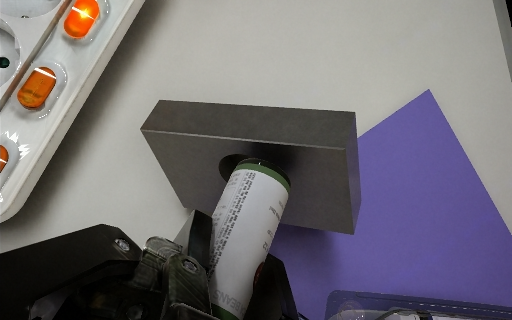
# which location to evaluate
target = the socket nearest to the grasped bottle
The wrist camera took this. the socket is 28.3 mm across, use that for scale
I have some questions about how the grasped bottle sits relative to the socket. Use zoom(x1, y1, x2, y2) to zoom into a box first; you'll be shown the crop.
zoom(170, 80, 410, 320)
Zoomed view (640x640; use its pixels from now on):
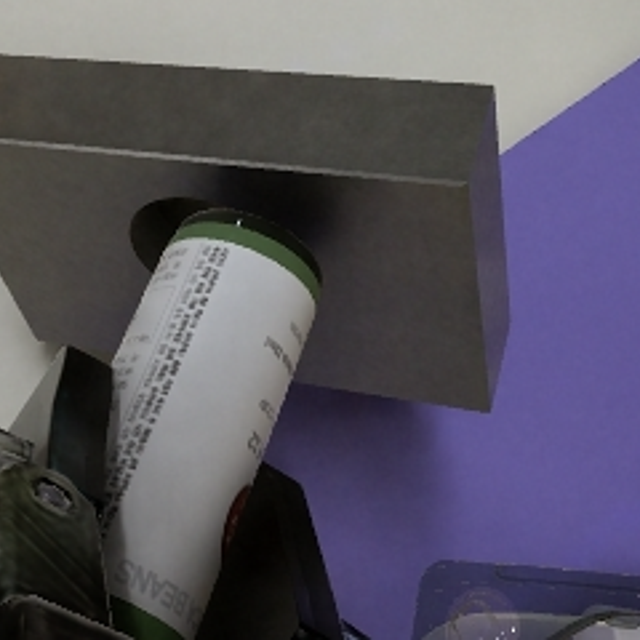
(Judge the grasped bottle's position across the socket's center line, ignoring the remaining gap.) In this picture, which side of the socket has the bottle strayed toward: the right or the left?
It has strayed toward the right.
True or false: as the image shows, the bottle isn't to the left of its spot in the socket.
True
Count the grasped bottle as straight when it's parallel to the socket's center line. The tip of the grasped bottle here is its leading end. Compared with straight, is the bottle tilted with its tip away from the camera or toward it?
It's tilted with its tip toward the camera.
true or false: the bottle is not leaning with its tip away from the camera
true
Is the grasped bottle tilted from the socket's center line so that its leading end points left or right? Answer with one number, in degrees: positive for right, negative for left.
1
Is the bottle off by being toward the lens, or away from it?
Toward the lens, 13.1 mm.
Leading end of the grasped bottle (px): (253, 250)
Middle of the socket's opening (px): (211, 257)
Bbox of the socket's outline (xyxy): [129, 197, 294, 311]
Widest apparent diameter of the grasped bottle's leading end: 151 px
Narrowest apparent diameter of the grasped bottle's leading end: 75 px
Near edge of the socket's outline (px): (230, 208)
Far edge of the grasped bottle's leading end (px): (239, 282)
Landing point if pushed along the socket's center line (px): (262, 226)
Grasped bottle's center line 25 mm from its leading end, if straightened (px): (198, 388)
